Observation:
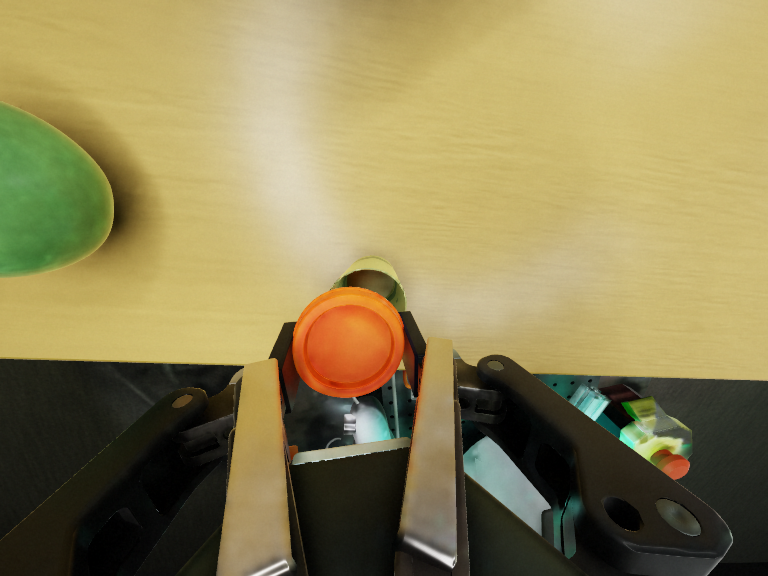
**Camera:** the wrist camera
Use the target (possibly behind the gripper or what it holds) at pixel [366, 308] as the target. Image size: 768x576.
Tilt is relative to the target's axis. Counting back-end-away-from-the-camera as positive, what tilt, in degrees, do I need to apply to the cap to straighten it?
6.2 degrees
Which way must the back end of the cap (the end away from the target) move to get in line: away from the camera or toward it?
Away from the camera
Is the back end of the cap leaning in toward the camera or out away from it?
toward
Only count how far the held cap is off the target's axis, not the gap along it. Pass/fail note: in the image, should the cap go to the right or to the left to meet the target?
To the right
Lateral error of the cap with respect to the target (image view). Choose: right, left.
Left
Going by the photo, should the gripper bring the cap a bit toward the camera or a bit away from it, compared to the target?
A bit toward the camera, 6 mm.
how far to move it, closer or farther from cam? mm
closer, 6 mm
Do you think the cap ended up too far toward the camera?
No
